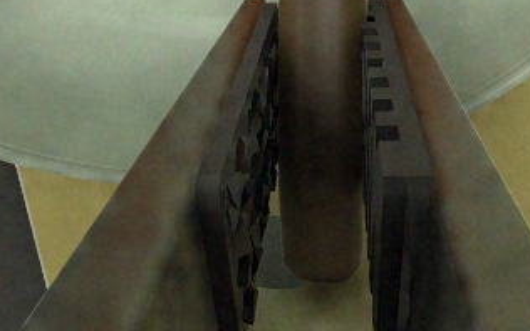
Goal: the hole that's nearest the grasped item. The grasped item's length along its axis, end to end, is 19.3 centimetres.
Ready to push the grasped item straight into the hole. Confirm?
No. Swing the grasped item's rear end 5° toward the camera, pivoting on its leading end. Move the grasped item 7.9 mm left and 5.3 mm away from the camera. Then guide it straight in.
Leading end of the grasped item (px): [322, 269]
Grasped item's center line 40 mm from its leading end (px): [322, 24]
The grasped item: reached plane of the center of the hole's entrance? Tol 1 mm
Yes
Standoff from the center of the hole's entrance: 0.5 mm
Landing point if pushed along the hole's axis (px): [322, 272]
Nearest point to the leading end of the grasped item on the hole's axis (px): [275, 245]
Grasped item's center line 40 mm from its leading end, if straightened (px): [326, 29]
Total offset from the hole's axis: 9.6 mm
